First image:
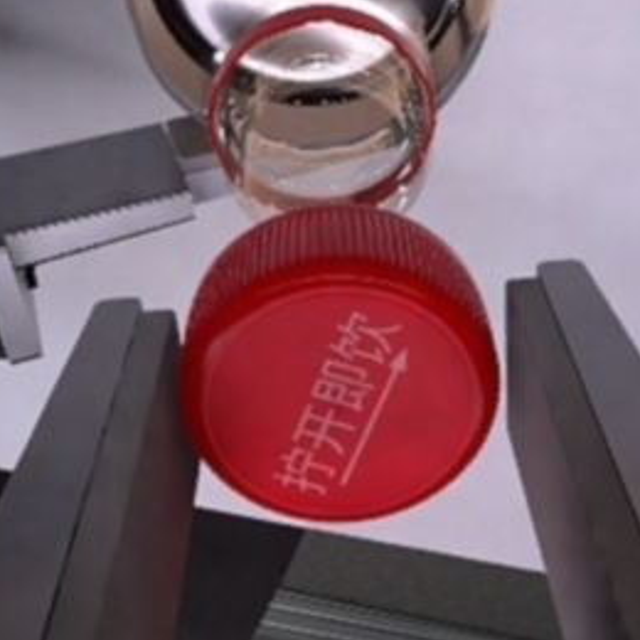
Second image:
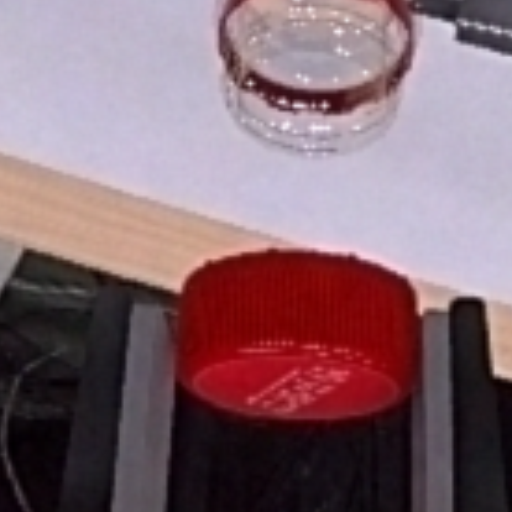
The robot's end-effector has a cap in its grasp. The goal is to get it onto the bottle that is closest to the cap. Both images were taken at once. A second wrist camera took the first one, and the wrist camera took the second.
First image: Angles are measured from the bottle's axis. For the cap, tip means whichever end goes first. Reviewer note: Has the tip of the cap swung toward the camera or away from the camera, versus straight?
The tip has swung 8° away from the camera.
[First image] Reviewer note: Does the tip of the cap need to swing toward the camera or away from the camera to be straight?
The tip needs to swing 8° toward the camera.
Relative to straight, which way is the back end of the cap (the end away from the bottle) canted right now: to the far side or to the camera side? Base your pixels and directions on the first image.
Camera side
